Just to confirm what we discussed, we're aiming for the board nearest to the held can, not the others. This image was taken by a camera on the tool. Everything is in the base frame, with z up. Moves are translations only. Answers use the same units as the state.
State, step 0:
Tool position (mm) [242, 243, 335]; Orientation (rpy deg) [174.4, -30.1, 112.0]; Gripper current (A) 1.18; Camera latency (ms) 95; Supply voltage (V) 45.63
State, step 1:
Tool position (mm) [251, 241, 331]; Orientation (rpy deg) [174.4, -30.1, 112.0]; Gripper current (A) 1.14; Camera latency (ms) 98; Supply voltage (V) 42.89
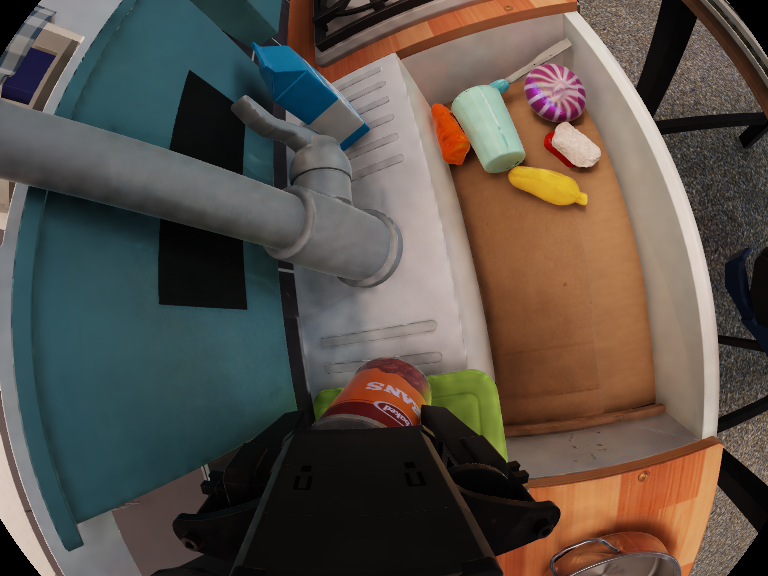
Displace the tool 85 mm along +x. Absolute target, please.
[336, 241, 331]

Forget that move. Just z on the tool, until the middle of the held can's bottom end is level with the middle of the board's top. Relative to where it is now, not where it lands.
[0, 0, -11]
